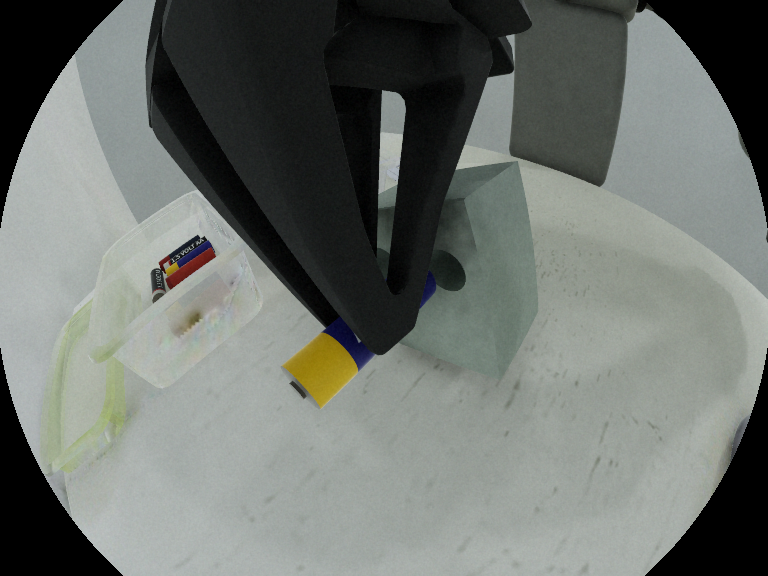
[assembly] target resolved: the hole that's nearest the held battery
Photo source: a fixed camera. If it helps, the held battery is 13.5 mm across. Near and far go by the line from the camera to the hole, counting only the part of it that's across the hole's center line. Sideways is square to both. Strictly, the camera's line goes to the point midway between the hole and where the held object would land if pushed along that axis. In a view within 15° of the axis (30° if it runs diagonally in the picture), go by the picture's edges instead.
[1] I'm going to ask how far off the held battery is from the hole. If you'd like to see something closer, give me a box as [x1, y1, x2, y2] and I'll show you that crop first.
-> [270, 150, 520, 400]
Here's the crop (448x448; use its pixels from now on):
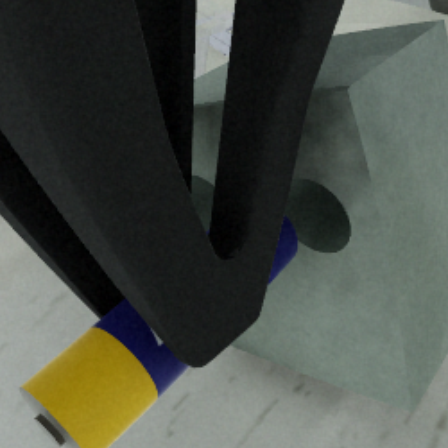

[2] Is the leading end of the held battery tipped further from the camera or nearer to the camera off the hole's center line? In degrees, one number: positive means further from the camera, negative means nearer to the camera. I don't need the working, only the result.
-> 5.7

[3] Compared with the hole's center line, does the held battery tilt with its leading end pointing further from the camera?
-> yes

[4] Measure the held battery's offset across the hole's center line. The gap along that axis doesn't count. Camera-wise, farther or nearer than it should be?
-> Farther

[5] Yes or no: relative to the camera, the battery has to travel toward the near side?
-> Yes

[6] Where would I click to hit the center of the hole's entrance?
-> (312, 217)

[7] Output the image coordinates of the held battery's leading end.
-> (265, 231)

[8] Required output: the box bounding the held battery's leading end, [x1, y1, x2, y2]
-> [234, 197, 298, 263]

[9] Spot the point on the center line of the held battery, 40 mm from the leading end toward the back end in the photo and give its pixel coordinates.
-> (98, 386)

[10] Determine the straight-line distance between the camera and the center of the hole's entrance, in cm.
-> 8.1 cm

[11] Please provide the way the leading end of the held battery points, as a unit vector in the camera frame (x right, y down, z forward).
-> [0.62, -0.53, 0.57]

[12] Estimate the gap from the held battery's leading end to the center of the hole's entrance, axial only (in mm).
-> 3.4 mm

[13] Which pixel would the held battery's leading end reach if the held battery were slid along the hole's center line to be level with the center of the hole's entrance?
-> (277, 221)

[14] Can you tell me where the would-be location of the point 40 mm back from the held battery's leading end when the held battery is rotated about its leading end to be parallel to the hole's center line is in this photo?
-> (92, 386)
